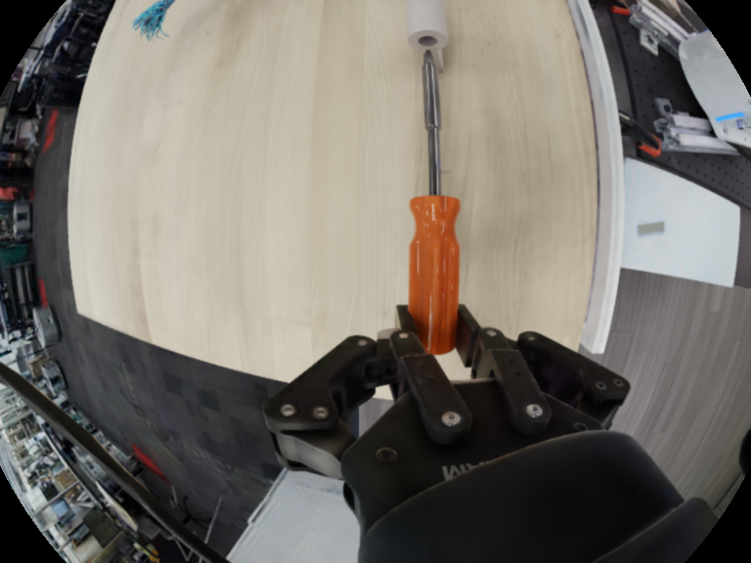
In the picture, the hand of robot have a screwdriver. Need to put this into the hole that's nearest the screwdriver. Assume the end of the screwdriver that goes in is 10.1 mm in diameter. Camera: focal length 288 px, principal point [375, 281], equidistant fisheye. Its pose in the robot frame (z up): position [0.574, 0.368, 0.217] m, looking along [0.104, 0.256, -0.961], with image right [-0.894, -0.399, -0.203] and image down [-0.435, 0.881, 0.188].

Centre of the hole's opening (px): [427, 41]
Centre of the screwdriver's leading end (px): [428, 50]
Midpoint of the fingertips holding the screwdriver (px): [429, 319]
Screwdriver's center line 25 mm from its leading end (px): [430, 79]
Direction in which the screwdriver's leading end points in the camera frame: [0.01, -0.99, -0.11]
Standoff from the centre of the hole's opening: 7.0 mm
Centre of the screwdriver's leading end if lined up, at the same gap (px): [428, 49]
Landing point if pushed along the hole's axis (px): [427, 42]

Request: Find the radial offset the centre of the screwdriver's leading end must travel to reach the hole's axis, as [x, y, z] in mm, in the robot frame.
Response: [-0.2, -0.1, 2.0]

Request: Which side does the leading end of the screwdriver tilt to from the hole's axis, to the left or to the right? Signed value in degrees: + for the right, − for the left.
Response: -1

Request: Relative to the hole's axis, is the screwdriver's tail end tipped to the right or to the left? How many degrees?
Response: 1 degree right

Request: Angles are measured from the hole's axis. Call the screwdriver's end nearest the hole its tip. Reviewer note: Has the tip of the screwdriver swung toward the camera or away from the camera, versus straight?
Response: The tip has swung 5° away from the camera.

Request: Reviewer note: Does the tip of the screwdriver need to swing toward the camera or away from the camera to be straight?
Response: The tip needs to swing 5° toward the camera.

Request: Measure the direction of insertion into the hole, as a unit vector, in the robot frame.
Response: [0.39, -0.92, 0.00]

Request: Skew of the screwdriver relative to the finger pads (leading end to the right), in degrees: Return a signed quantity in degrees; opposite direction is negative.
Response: -1

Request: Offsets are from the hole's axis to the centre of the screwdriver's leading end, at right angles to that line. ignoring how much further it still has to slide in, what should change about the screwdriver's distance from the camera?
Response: make it closer

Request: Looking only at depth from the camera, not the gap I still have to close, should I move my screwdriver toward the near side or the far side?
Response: Toward the near side.
